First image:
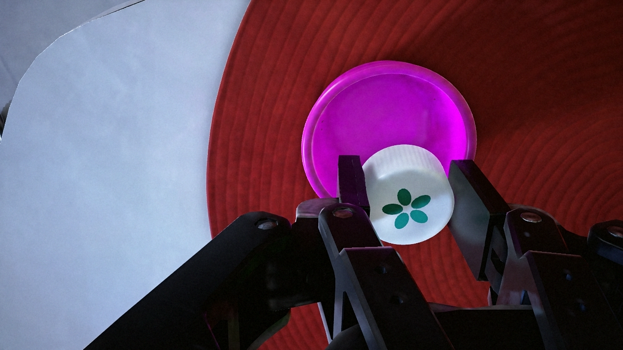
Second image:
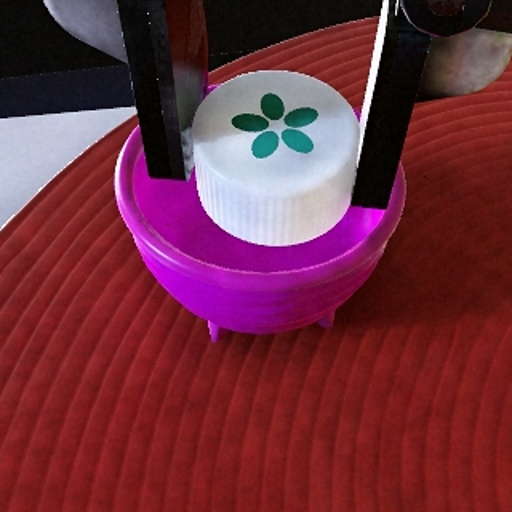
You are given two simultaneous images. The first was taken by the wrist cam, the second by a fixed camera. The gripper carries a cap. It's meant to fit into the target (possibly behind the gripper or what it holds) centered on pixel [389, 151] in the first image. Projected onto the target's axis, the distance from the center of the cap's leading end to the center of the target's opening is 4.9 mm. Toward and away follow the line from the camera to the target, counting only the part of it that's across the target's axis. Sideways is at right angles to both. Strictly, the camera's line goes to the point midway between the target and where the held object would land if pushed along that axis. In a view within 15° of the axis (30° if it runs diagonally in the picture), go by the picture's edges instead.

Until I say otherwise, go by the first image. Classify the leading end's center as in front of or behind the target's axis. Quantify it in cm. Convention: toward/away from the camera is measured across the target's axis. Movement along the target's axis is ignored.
0.99 cm behind
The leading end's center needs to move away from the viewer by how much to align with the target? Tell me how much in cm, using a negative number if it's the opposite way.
-0.99
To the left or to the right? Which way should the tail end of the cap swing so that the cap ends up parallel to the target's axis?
Right
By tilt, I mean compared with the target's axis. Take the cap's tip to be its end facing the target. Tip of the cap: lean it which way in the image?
Left
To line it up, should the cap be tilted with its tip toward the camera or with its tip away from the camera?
Tilt it 6° with its tip away from the camera.
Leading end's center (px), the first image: (400, 182)
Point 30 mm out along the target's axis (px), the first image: (403, 191)
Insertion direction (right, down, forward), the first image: [0.00, -0.42, 0.91]
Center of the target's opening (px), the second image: (263, 168)
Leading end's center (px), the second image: (276, 184)
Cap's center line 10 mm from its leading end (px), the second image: (276, 149)
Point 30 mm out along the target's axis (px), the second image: (265, 41)
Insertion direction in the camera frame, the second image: [-0.10, 0.62, 0.78]
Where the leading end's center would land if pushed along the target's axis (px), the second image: (275, 202)
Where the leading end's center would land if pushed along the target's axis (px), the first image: (398, 176)
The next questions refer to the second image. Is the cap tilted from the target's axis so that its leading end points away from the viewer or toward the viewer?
Away
